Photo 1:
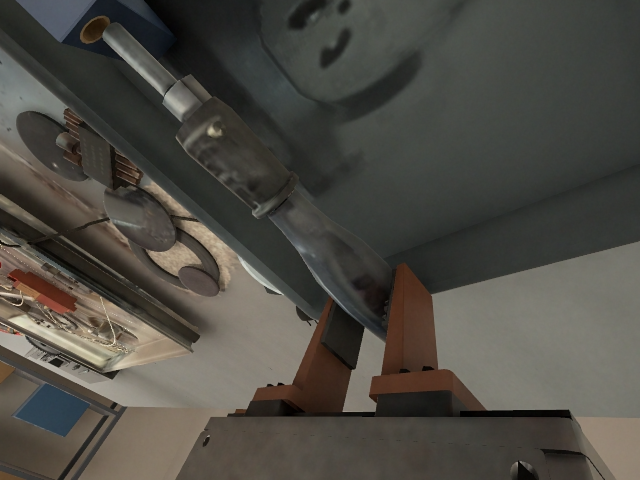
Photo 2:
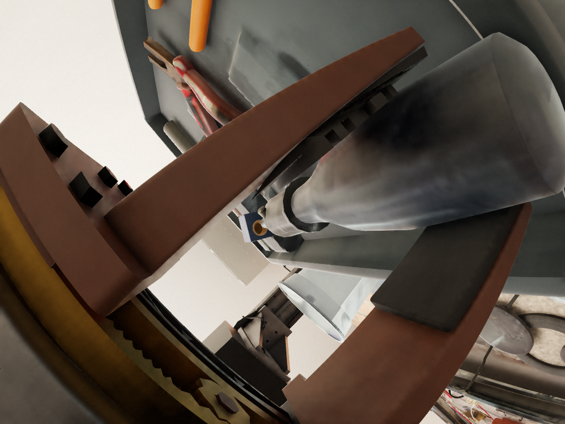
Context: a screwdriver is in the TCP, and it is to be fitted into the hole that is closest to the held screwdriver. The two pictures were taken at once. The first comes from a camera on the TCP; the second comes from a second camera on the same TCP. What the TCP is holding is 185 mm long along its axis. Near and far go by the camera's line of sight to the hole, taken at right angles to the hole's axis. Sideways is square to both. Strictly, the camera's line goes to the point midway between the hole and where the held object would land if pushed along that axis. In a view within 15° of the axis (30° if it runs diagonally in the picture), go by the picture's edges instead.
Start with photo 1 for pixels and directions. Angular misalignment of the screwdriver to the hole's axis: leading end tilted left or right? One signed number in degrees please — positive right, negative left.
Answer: -1
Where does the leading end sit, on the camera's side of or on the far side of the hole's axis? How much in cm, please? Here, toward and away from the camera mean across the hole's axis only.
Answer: Far side, 0.39 cm
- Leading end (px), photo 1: [110, 30]
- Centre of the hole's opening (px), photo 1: [95, 29]
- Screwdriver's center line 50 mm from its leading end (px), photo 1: [226, 148]
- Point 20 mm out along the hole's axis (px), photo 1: [149, 85]
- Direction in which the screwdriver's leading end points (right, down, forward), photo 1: [-0.64, -0.66, -0.40]
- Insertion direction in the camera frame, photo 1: [-0.63, -0.67, -0.39]
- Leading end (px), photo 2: [265, 222]
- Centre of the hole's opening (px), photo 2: [260, 227]
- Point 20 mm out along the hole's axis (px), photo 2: [267, 225]
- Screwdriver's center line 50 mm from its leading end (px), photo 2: [288, 214]
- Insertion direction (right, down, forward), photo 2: [-0.31, 0.11, 0.95]
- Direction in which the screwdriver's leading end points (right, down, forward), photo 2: [-0.31, 0.13, 0.94]
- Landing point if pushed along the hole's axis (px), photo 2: [265, 223]
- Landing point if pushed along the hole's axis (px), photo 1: [107, 28]
